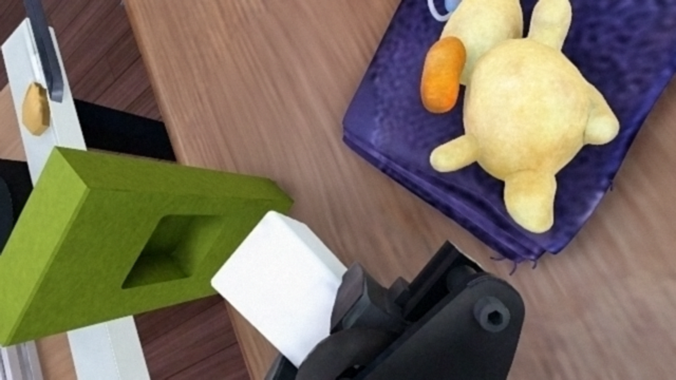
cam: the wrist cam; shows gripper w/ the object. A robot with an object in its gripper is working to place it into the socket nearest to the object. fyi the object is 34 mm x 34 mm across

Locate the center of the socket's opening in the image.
[179, 249]
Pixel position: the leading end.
[260, 249]
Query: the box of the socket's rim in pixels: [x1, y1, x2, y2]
[118, 214, 231, 290]
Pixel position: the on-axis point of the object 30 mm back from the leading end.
[314, 304]
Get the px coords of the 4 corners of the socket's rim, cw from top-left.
[163, 214], [231, 215], [192, 276], [118, 290]
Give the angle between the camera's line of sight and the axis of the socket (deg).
58°
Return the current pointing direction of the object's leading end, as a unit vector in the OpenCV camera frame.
[-0.71, -0.60, 0.36]
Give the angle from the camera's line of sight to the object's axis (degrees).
66°
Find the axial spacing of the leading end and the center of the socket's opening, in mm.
24 mm
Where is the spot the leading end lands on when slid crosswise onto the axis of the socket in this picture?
[215, 292]
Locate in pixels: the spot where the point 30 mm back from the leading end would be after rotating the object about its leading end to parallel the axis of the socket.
[313, 303]
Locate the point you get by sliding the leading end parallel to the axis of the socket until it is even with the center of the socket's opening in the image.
[222, 210]
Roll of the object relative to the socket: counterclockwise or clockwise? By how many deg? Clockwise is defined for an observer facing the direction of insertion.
Clockwise, 13°
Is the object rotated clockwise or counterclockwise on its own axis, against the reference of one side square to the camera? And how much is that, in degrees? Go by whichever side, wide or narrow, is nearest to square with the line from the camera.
Counterclockwise, 15°
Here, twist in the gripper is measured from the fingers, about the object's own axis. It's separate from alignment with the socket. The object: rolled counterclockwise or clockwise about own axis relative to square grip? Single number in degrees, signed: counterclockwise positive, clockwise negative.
-7
